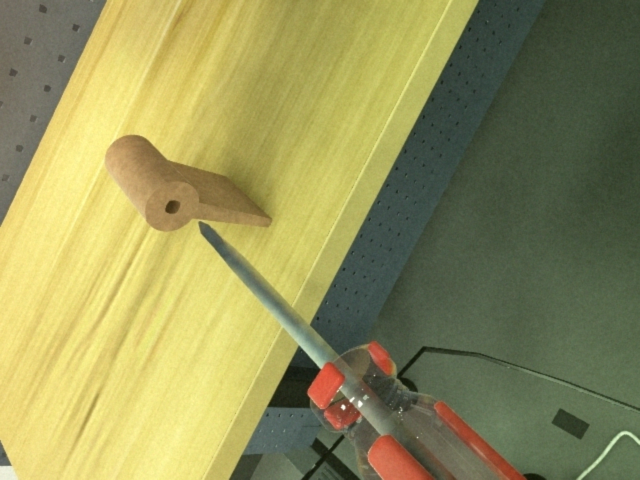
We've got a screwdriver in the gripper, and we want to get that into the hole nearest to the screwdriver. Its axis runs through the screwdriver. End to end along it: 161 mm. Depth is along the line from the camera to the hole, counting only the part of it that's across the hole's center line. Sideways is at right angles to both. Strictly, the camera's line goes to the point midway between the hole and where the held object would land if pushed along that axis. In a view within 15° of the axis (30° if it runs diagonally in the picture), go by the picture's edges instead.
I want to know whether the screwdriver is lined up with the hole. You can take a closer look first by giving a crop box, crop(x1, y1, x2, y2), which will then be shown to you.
crop(120, 130, 250, 260)
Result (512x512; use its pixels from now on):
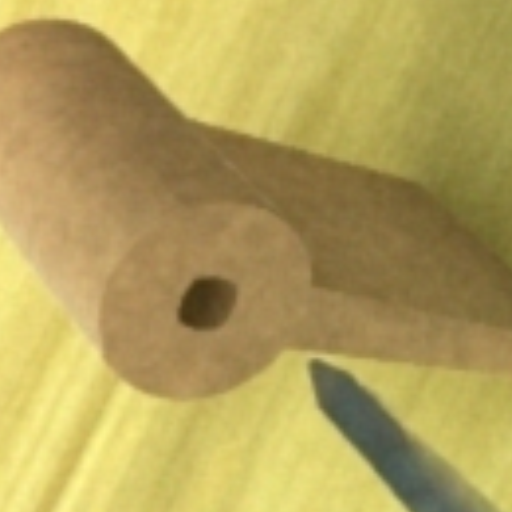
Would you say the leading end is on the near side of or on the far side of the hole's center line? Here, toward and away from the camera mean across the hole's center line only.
near side
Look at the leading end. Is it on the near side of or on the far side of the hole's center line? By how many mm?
near side, 2 mm
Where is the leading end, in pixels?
[314, 363]
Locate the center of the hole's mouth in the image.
[208, 303]
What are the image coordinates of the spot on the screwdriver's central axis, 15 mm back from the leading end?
[396, 452]
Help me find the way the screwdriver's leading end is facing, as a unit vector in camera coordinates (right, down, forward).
[-0.59, -0.51, 0.63]
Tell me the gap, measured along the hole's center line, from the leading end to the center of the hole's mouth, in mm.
19 mm
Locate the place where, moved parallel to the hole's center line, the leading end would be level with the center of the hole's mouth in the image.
[224, 263]
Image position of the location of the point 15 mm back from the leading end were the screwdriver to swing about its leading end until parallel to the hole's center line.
[395, 452]
